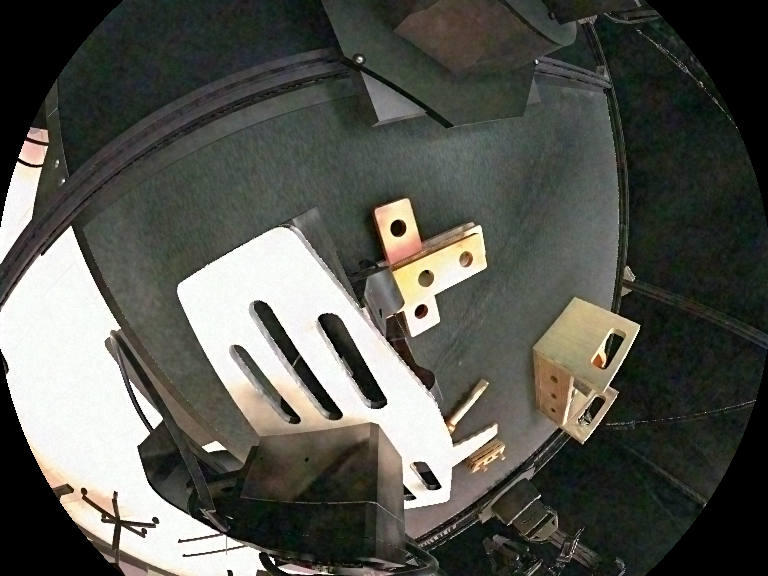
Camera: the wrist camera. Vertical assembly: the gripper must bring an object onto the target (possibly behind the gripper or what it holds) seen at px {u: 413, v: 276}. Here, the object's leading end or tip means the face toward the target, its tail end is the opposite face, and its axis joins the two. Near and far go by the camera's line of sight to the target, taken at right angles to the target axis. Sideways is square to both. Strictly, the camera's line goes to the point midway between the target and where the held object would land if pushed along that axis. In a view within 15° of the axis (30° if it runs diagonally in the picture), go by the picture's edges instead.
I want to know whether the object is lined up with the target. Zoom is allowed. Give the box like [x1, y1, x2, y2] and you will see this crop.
[260, 140, 580, 460]
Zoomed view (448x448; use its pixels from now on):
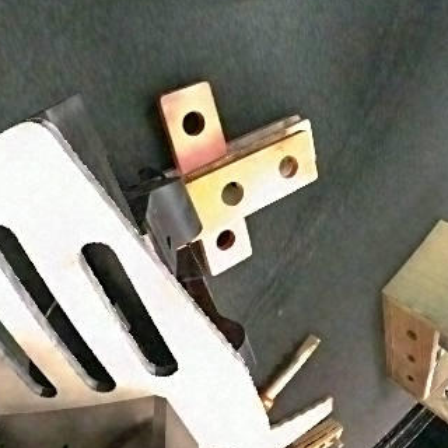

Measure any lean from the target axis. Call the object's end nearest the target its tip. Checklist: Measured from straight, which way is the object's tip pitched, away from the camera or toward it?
The tip is pitched 6° away from the camera.

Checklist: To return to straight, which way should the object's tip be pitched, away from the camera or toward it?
The tip should be pitched 6° toward the camera.

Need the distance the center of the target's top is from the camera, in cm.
19.8 cm

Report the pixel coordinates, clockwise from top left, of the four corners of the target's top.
[73, 231], [309, 117], [317, 161], [98, 279]

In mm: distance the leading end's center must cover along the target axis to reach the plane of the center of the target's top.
7.2 mm

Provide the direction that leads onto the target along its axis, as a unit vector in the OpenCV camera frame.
[-0.41, -0.29, 0.86]

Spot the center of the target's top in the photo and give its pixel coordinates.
[214, 190]

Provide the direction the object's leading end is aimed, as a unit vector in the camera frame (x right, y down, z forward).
[-0.32, -0.27, 0.91]

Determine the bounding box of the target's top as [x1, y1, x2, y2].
[73, 117, 317, 279]

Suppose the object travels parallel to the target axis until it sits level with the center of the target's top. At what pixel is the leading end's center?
[220, 187]

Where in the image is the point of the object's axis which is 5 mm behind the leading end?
[232, 193]

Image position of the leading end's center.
[227, 191]
